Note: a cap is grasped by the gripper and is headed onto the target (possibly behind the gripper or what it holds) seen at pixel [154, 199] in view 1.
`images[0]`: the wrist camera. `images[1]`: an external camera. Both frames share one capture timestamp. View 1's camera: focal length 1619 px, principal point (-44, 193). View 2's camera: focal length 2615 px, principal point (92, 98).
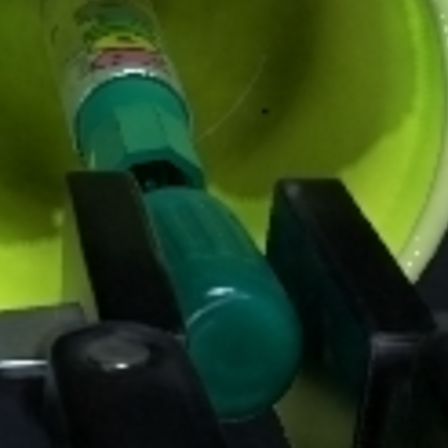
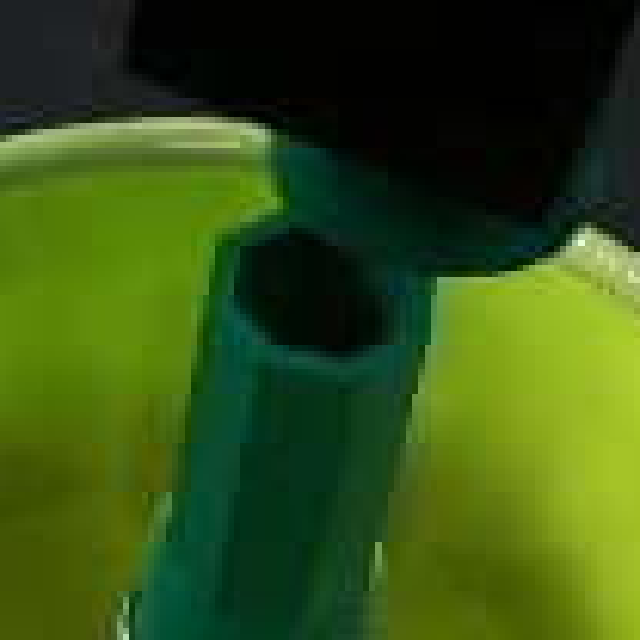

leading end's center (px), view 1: (173, 262)
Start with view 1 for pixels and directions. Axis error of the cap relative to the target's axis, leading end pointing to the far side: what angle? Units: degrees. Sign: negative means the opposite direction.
3.3
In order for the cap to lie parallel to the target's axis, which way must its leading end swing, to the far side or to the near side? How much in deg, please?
3.3° to the near side
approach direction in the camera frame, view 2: [-0.08, 0.74, 0.67]
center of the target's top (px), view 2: (321, 290)
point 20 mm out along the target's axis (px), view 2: (378, 11)
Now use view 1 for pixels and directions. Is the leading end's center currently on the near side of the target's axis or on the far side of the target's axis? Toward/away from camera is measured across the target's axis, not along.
far side
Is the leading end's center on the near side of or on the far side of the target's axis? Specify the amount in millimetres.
4.5 mm to the far side
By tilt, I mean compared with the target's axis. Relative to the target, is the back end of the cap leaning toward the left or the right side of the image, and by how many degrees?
Toward the right side, 3.9 degrees
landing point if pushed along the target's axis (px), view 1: (164, 234)
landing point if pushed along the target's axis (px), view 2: (403, 297)
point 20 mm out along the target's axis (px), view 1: (172, 257)
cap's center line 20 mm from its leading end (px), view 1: (204, 315)
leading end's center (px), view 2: (433, 171)
